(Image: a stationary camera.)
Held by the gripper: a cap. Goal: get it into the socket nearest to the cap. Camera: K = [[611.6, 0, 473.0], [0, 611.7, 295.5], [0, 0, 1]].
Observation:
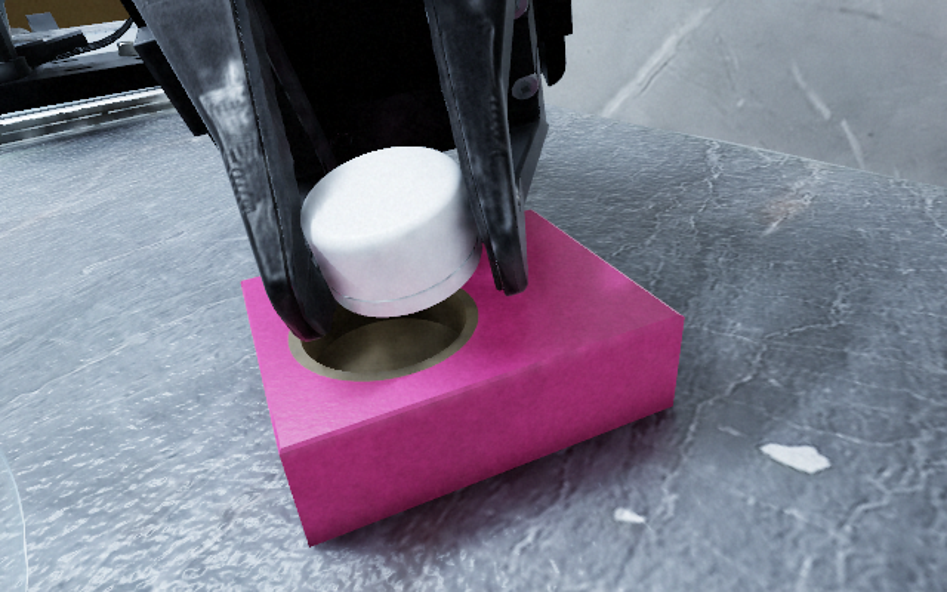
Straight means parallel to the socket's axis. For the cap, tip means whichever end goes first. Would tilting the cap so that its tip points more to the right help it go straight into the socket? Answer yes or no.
no

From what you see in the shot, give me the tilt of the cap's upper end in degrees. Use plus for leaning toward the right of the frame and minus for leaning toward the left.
-10°

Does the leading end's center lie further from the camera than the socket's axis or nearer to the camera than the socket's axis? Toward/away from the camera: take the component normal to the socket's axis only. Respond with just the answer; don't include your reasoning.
Further

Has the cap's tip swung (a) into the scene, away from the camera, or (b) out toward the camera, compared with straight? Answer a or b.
a

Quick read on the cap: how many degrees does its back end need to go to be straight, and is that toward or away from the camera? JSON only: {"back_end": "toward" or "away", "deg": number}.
{"back_end": "away", "deg": 11}

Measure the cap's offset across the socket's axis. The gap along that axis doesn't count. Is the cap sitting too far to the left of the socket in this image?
No

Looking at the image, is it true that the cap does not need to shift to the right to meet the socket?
Yes
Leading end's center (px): (405, 260)
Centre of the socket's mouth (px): (384, 321)
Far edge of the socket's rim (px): (379, 281)
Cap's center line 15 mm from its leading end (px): (381, 195)
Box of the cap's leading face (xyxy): [329, 211, 482, 318]
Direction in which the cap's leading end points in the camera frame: [0.20, 0.70, 0.68]
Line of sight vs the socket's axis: 58 degrees
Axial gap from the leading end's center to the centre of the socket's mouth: 10.4 mm
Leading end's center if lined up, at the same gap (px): (376, 273)
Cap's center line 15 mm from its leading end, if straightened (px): (394, 185)
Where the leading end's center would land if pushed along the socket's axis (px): (411, 306)
